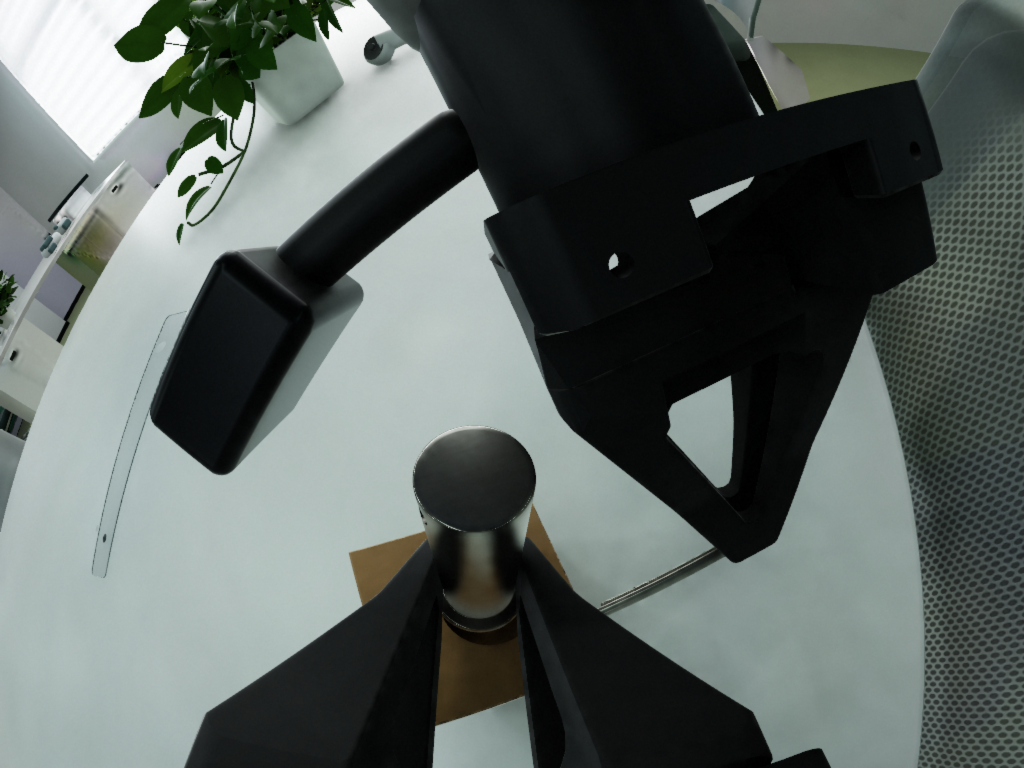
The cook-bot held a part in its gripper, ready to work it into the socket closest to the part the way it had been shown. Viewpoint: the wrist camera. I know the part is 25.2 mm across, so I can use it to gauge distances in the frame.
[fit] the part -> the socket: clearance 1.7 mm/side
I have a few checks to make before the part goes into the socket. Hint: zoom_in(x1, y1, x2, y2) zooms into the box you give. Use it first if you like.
zoom_in(280, 420, 580, 720)
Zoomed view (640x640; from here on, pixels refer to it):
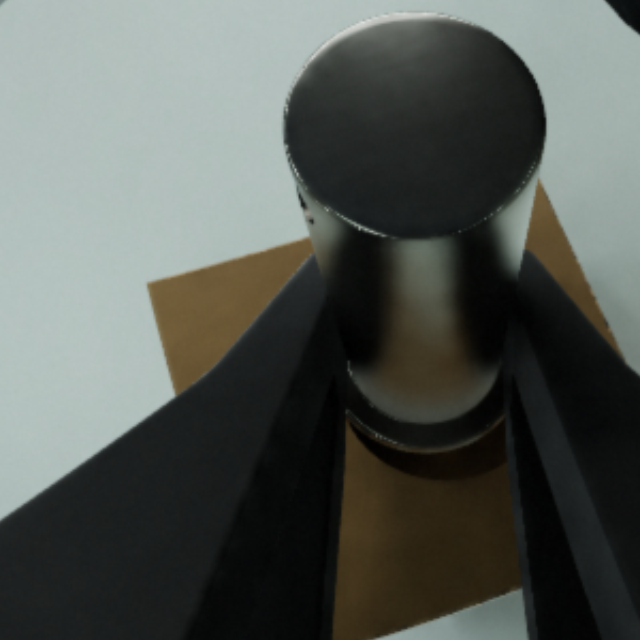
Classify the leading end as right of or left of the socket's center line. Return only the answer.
left
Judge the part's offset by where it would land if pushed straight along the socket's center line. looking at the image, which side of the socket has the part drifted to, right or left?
left
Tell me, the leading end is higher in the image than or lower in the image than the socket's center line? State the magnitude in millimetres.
higher, 0.4 mm
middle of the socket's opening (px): (444, 377)
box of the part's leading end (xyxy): [325, 267, 524, 454]
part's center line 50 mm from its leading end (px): (417, 199)
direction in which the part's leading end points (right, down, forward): [-0.05, 0.64, 0.76]
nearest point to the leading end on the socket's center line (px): (444, 361)
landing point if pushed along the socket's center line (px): (425, 374)
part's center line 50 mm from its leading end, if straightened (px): (420, 199)
